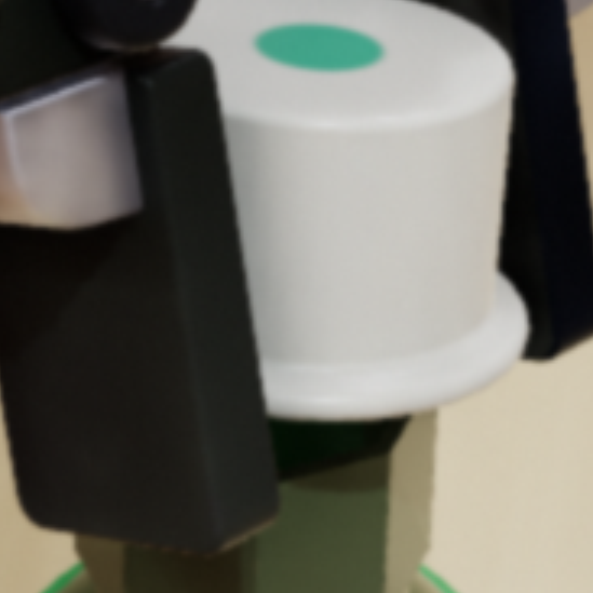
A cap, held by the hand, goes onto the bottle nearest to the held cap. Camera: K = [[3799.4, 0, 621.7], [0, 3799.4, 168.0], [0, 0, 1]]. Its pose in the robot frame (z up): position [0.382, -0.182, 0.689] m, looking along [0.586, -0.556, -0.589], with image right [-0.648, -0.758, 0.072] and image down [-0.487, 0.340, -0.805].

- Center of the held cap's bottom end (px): (299, 322)
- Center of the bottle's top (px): (256, 368)
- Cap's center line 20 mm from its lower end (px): (317, 88)
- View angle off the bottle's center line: 51°
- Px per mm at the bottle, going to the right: 12.5
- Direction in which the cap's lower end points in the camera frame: [-0.10, 0.92, 0.38]
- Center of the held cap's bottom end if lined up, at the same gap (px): (257, 303)
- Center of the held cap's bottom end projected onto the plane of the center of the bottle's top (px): (297, 387)
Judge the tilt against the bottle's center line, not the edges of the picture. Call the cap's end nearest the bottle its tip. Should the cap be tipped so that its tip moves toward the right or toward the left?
Its tip should move toward the right.
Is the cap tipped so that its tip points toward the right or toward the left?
Its tip points toward the left.
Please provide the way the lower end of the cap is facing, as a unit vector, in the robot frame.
[-0.16, 0.18, -0.97]
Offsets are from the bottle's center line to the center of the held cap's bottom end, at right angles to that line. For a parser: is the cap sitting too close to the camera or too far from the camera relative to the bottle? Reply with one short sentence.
It is too close to the camera.
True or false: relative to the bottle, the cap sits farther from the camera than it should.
False
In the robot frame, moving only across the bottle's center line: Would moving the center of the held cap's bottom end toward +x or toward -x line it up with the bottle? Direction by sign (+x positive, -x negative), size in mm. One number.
4
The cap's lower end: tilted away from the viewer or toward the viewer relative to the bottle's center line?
Toward
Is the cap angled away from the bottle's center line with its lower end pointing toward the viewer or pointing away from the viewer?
Toward
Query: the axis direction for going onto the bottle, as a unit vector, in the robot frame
[0.00, 0.00, -1.00]
